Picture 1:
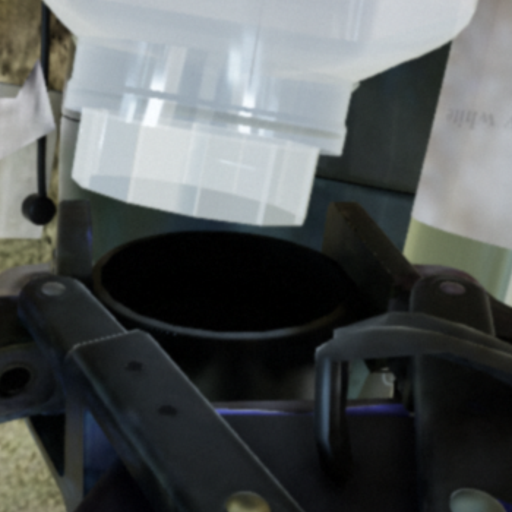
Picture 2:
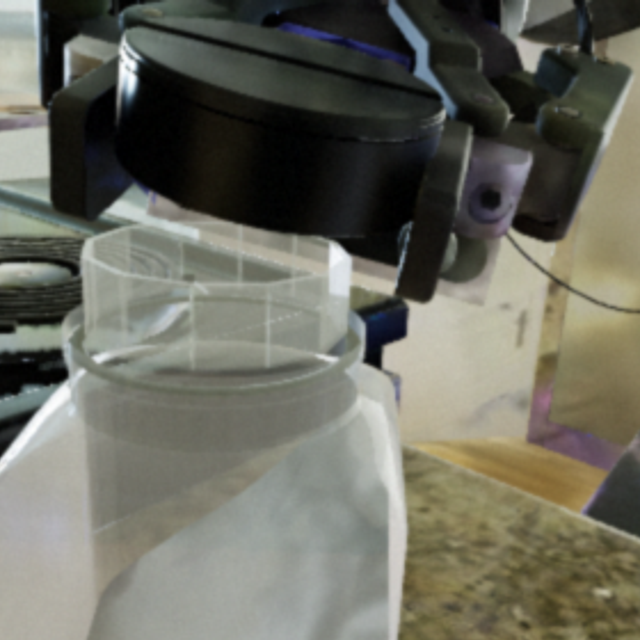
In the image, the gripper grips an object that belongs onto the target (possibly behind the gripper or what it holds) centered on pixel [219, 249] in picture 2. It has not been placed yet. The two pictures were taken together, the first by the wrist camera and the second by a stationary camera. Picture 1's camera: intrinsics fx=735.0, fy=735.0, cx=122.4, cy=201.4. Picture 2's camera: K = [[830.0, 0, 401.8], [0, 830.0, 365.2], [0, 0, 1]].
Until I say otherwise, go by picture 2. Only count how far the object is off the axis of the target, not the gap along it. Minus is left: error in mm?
9.7 mm

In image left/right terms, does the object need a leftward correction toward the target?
Yes

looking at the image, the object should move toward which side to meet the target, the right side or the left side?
the left side

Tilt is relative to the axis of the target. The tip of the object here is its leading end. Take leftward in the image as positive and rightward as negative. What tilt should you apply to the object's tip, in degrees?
-7°

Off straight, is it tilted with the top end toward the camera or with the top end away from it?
Top toward

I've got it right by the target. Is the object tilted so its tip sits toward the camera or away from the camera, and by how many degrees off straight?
Tip away from the camera, 11°
